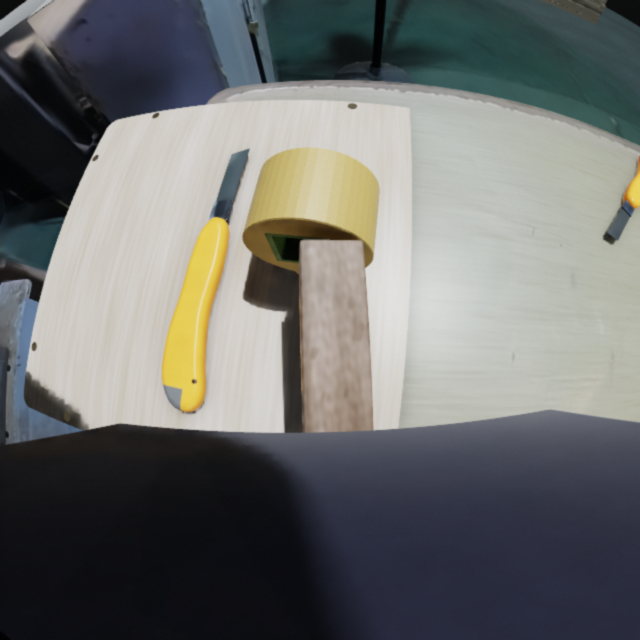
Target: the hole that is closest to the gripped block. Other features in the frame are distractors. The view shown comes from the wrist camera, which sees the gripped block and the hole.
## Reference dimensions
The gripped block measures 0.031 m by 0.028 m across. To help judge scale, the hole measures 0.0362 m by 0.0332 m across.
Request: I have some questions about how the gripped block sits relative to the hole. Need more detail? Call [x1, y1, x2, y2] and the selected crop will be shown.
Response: [210, 100, 540, 430]
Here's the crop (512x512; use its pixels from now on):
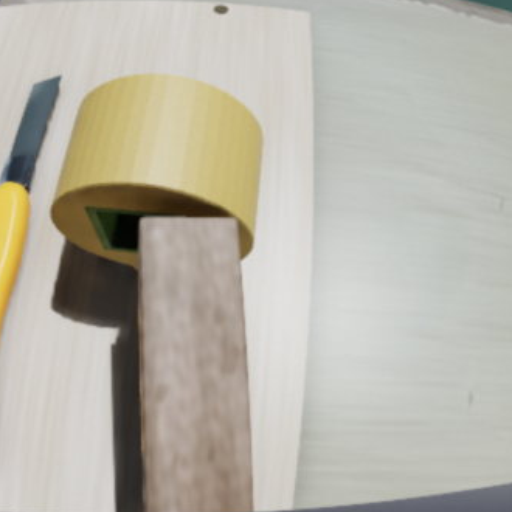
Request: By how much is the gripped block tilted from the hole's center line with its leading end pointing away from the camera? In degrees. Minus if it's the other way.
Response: 0
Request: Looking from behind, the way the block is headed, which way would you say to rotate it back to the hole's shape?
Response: Counterclockwise.
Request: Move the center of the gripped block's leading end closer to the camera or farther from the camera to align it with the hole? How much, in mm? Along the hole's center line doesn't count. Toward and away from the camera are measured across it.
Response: 20 mm farther
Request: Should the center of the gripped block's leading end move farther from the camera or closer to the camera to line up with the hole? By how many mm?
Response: 20 mm farther
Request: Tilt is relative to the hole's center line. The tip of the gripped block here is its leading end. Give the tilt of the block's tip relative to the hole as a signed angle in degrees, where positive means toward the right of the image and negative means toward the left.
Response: -10°
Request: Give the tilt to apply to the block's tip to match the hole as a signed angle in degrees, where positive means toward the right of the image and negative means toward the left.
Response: +10°
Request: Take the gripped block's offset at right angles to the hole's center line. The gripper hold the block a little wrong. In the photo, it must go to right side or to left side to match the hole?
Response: Left side
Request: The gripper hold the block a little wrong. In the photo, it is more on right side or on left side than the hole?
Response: Right side
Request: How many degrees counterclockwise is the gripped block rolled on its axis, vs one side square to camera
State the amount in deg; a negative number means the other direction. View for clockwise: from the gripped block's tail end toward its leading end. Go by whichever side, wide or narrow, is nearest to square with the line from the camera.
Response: -7
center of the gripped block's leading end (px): (184, 233)
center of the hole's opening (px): (150, 235)
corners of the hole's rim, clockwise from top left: (95, 211), (198, 221), (199, 257), (111, 247)
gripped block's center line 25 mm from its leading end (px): (187, 305)
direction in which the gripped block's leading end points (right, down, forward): [-0.03, -0.98, 0.19]
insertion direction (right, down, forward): [0.15, -0.97, 0.20]
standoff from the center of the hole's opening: 6 mm
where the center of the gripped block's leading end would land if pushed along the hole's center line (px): (186, 218)
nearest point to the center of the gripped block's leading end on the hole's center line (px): (148, 249)
